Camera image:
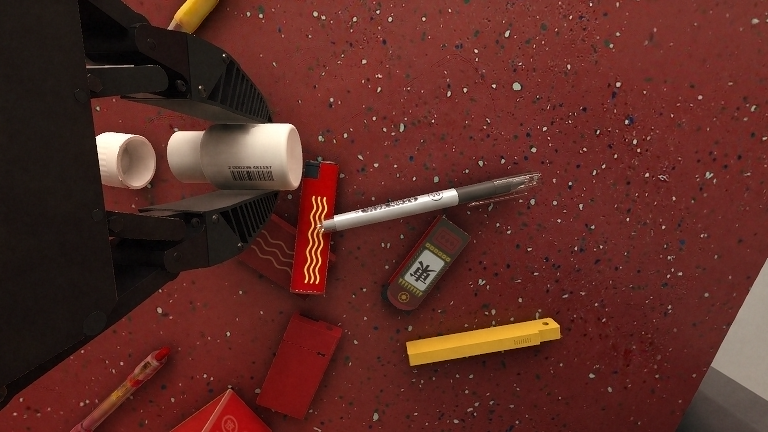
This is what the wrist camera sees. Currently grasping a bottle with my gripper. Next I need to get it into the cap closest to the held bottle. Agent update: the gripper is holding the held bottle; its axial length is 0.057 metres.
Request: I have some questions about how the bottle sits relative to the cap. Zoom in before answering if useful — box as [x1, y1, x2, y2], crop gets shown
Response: [20, 0, 360, 340]
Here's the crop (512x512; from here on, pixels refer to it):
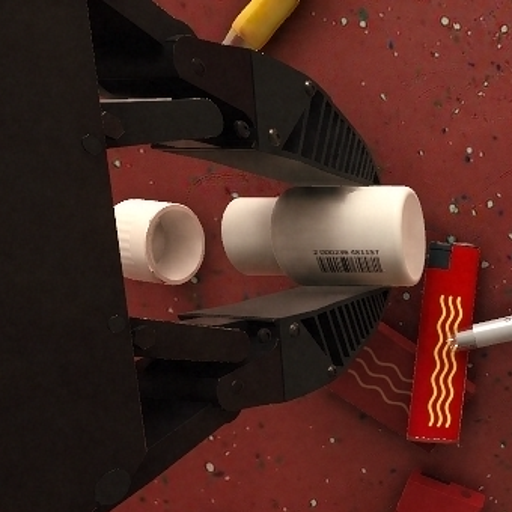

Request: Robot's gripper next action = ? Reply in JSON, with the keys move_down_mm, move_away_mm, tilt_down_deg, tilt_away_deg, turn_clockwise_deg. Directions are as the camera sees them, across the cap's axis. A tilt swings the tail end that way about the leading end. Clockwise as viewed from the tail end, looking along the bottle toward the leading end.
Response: {"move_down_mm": 5.9, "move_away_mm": 16.1, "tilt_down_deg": 7, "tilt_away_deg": 1, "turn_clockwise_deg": 0}

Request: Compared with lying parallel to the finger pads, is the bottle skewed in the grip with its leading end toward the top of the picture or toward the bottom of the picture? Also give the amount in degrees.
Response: 0°

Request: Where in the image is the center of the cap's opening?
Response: (177, 244)

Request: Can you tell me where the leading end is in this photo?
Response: (247, 237)

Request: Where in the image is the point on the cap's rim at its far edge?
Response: (202, 247)

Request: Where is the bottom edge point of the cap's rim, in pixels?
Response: (175, 280)

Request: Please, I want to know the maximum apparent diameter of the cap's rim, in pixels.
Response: 71

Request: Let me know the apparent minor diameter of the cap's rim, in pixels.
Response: 53

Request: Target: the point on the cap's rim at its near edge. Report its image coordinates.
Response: (148, 241)

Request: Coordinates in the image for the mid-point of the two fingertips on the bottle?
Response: (355, 237)

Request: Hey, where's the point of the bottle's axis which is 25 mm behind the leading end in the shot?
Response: (320, 237)

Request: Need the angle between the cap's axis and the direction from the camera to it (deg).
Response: 54

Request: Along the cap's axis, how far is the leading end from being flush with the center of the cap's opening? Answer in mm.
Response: 34.7 mm

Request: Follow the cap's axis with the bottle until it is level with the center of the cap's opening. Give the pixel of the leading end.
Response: (143, 223)
